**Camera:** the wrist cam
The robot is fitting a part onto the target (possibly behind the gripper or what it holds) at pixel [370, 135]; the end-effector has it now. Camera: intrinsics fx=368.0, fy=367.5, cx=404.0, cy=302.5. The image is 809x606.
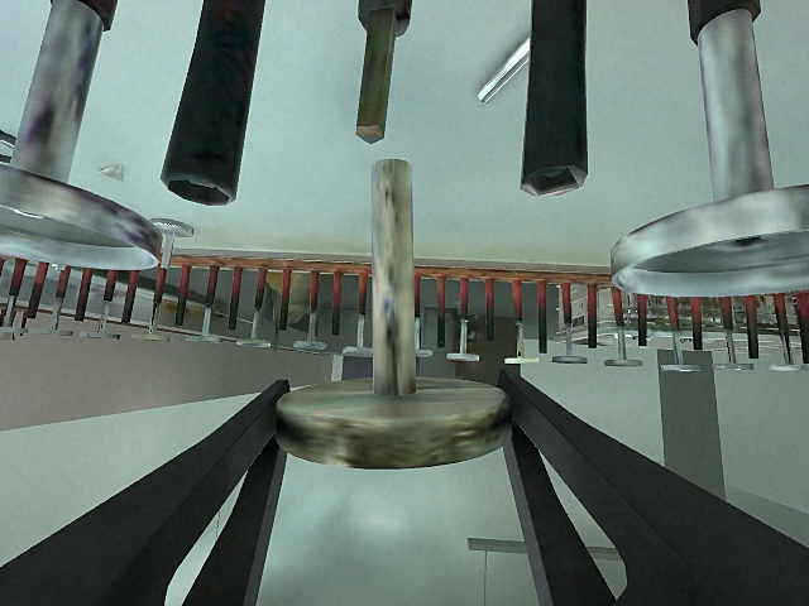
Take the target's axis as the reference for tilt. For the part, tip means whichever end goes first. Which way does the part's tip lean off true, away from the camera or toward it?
Toward
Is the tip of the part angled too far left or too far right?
Too far left
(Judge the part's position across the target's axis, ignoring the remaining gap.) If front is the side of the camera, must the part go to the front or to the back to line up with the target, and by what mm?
To the front, 6 mm.
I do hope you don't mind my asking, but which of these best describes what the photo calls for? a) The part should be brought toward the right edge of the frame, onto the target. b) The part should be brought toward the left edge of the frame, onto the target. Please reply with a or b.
b
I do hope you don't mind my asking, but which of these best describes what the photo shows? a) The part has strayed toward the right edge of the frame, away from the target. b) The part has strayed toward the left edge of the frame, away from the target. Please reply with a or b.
a
